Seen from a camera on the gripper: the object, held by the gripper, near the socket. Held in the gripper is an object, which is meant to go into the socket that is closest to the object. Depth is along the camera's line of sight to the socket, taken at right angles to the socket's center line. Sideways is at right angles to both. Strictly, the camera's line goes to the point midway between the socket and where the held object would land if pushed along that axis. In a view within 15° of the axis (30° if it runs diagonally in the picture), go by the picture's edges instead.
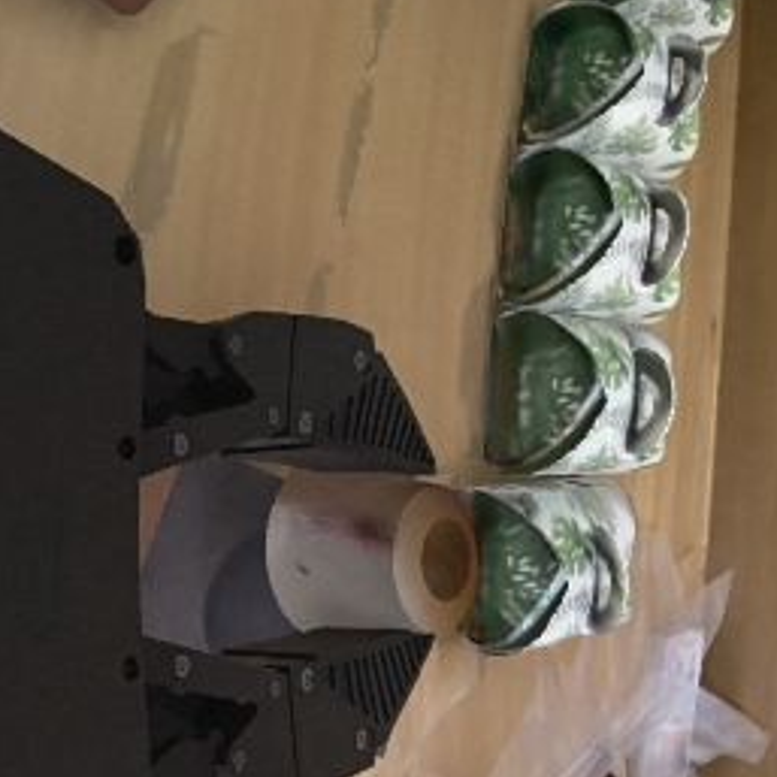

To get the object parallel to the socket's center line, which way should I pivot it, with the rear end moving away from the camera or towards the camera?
Towards

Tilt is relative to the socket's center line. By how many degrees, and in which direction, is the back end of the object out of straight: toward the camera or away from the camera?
12°, away from the camera

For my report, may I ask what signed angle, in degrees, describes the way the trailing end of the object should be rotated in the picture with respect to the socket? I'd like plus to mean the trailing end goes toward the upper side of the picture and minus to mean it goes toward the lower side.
-17°

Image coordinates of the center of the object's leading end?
[330, 547]

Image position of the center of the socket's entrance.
[283, 611]

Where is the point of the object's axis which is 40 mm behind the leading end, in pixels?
[438, 546]

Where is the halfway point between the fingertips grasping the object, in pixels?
[393, 548]

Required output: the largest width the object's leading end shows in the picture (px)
183 px

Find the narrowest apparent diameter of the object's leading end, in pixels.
125 px

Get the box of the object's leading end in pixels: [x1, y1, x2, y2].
[262, 456, 388, 638]

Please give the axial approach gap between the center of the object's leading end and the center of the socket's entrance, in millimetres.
21.4 mm

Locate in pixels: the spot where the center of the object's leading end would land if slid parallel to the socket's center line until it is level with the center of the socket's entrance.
[300, 534]

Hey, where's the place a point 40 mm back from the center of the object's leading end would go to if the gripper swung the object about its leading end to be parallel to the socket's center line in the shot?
[401, 577]

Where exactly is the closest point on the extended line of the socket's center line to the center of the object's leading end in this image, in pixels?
[311, 630]

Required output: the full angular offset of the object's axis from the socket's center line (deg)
21 degrees
